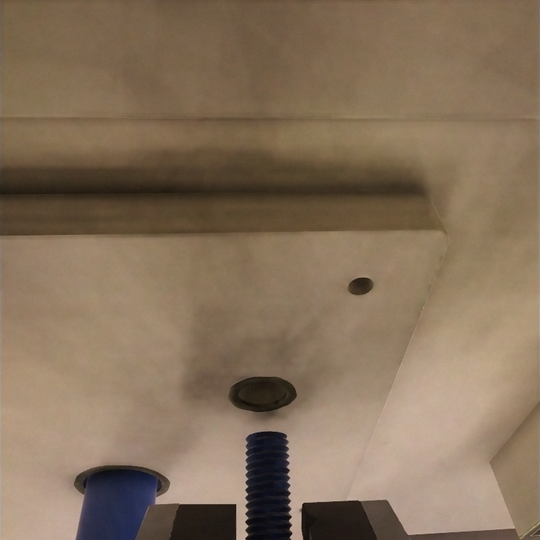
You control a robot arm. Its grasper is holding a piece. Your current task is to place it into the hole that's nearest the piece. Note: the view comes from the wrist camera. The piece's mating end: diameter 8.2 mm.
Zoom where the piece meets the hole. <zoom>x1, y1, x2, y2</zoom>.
<zoom>150, 300, 390, 540</zoom>
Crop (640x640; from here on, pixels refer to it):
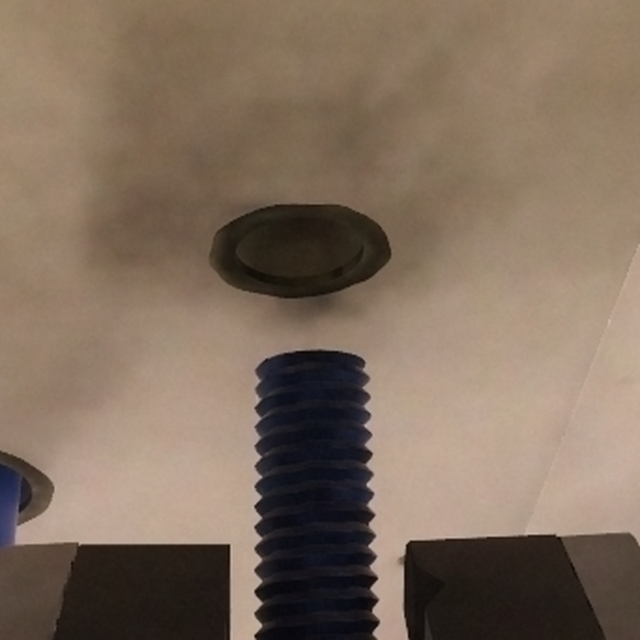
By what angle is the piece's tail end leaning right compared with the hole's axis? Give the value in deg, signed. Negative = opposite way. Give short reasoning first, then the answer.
Leading end at [312, 365]
10 mm back along its center line: [316, 517]
If it were straight, that would be at [321, 508]
The difference has a component of 5.9 px left
At about 14.91 px/mm, that's 5.9 / 14.91 = 0.4 mm
Its tail end leans asin(0.4 / 10) = 2° that way, so its leading end points right
Final answer: -2
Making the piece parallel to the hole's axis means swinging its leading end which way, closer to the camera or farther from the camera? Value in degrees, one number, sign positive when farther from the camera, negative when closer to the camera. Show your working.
If it were straight, the piece would be seen about 64° from end-on
It's seen about 75° from end-on
Its tail end leans 75 - 64 = 11° farther from the camera, so its leading end points closer to the camera
Final answer: +11
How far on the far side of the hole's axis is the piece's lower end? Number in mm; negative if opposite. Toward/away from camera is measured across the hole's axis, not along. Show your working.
Leading end at [312, 365], hole at [299, 253]
Gap along the axis ≈ 4.0 mm
Pushed straight in, it lands at [308, 314]
Its miss has a component of 62.1 px farther from the camera
Scale that way ≈ 7.11 px/mm
Offset = 62.1 / 7.11 = 8.7 mm
Final answer: +8.7
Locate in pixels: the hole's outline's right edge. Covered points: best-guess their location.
[364, 248]
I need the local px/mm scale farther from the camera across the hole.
7.6
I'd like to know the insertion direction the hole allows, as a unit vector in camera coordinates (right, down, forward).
[-0.07, -0.70, 0.71]
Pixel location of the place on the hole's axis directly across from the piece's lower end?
[302, 305]
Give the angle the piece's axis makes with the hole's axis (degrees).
11°
